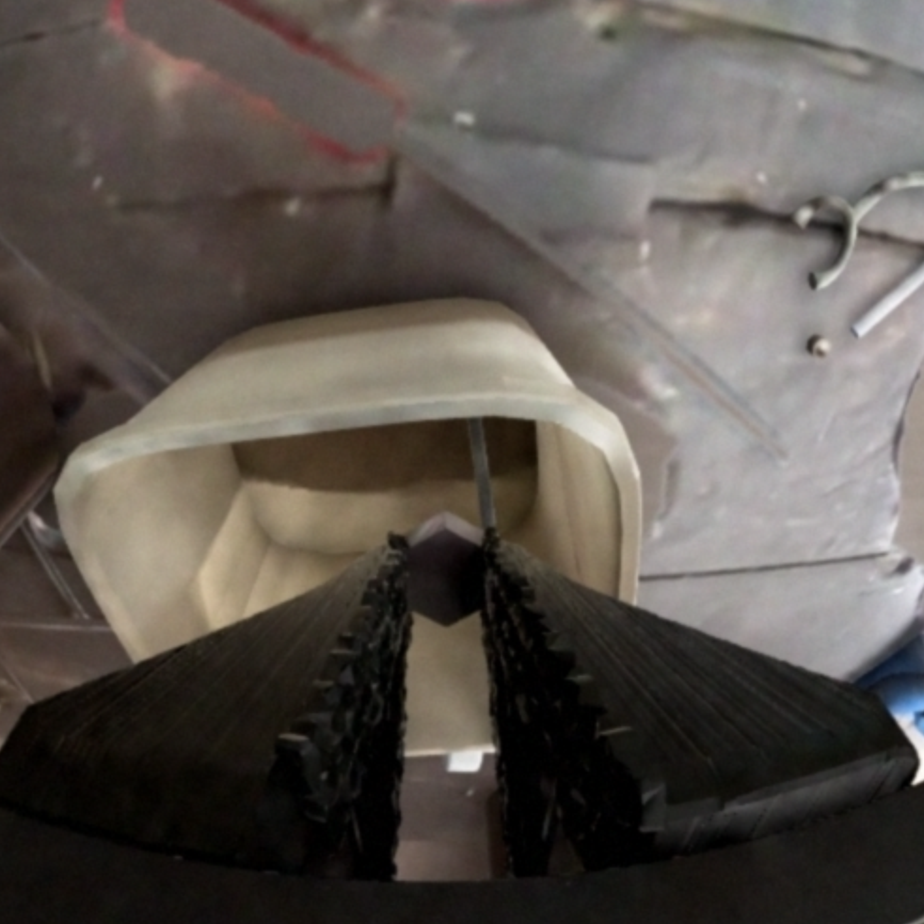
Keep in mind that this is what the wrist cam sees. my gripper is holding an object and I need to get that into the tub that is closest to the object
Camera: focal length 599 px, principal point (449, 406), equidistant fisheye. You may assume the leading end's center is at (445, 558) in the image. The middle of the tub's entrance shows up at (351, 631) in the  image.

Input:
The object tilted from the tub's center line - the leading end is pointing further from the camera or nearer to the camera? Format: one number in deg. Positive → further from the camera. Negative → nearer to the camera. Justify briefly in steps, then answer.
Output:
Leading end at (445, 558)
10 mm back along its center line: (446, 581)
If it were straight, that would be at (446, 597)
The difference has a component of 13.5 px nearer to the camera
At about 4.45 px/mm, that's 13.5 / 4.45 = 3.0 mm
Its back end leans asin(3.0 / 10) = 17° that way, so its leading end points further from the camera
Answer: 17
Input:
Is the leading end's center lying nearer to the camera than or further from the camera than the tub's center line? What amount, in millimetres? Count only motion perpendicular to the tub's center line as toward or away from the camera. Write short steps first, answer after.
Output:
Leading end at (445, 558), tub at (351, 631)
Gap along the axis ≈ 4.0 mm
Pushed straight in, it lands at (445, 544)
Its miss has a component of 94.4 px nearer to the camera
Scale that way ≈ 3.67 px/mm
Offset = 94.4 / 3.67 = 25.7 mm
Answer: nearer, 25.7 mm
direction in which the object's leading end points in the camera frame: [-0.02, -0.14, 0.99]
